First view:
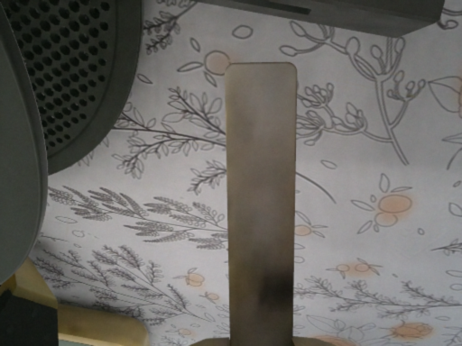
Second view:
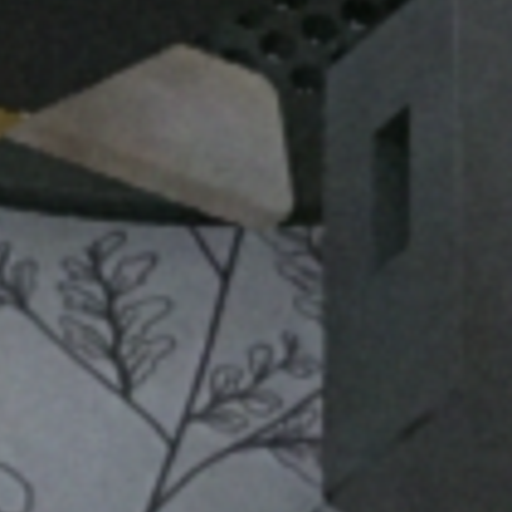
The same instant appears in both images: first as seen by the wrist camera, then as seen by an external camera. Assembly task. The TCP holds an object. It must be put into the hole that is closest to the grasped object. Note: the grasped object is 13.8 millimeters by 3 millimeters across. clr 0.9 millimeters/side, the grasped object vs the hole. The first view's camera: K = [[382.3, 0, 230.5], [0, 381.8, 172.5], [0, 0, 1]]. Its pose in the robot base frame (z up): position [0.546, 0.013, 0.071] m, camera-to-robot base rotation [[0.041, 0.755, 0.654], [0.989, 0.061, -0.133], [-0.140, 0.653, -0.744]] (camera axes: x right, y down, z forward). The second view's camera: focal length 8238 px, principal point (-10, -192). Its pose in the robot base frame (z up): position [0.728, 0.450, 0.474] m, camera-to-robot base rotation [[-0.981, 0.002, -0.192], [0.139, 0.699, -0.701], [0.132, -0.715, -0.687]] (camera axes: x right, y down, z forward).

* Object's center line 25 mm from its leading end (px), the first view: (260, 189)
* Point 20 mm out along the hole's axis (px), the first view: (246, 114)
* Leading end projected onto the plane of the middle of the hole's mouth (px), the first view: (270, 8)
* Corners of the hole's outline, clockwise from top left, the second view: (372, 133), (411, 101), (411, 244), (372, 276)
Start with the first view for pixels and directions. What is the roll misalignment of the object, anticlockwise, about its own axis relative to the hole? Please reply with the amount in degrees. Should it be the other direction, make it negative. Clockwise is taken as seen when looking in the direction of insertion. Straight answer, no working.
-2
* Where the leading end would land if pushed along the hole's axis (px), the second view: (370, 213)
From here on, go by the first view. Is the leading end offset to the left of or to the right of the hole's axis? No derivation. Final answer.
Right
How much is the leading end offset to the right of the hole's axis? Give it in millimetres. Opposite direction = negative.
1
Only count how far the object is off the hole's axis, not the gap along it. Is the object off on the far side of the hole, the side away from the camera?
Yes
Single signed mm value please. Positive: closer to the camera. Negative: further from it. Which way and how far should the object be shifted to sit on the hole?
3
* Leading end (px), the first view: (260, 62)
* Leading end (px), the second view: (275, 159)
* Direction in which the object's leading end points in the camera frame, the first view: [-0.02, -0.98, -0.20]
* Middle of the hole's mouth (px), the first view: (266, 4)
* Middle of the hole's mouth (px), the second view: (391, 188)
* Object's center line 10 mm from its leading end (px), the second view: (180, 122)
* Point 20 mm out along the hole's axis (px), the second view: (198, 77)
